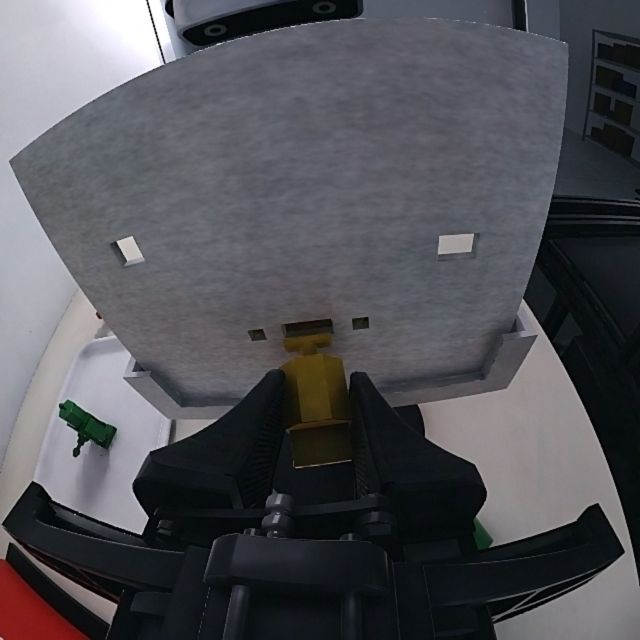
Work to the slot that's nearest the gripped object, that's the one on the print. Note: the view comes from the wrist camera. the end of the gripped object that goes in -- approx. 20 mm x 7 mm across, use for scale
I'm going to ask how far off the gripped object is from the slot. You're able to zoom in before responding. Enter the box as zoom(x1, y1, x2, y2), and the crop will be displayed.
zoom(170, 280, 380, 490)
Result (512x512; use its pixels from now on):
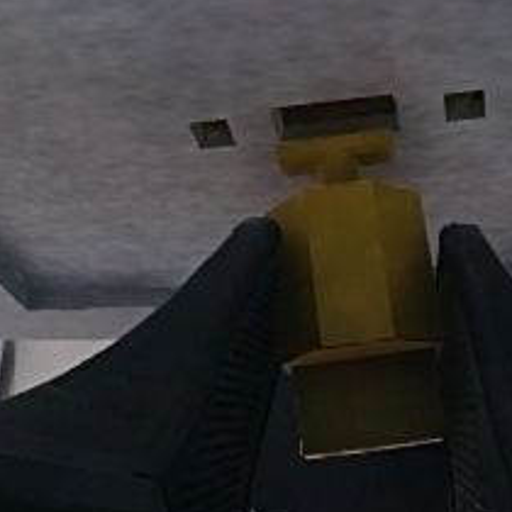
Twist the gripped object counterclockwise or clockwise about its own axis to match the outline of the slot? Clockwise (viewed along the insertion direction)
Counterclockwise
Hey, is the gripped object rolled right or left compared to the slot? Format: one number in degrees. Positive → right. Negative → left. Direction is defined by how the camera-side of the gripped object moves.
4
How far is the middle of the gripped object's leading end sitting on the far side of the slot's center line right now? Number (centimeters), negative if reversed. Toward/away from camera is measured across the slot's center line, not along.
0.0
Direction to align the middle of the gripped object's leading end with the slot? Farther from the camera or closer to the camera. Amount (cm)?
0.0 cm
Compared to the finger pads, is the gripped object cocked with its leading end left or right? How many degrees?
Left, 9°
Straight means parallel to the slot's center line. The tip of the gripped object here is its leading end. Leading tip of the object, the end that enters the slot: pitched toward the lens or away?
Toward the lens
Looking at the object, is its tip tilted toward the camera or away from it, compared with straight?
toward
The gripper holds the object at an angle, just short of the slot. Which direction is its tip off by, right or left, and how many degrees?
Left, 8 degrees
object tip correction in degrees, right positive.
8
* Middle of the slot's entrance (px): [335, 120]
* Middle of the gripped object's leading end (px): [335, 141]
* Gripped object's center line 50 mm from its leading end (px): [374, 432]
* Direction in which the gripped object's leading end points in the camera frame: [-0.13, -0.85, 0.51]
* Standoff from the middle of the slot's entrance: 0.5 cm
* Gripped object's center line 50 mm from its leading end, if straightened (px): [330, 416]
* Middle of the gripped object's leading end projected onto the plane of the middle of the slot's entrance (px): [335, 121]
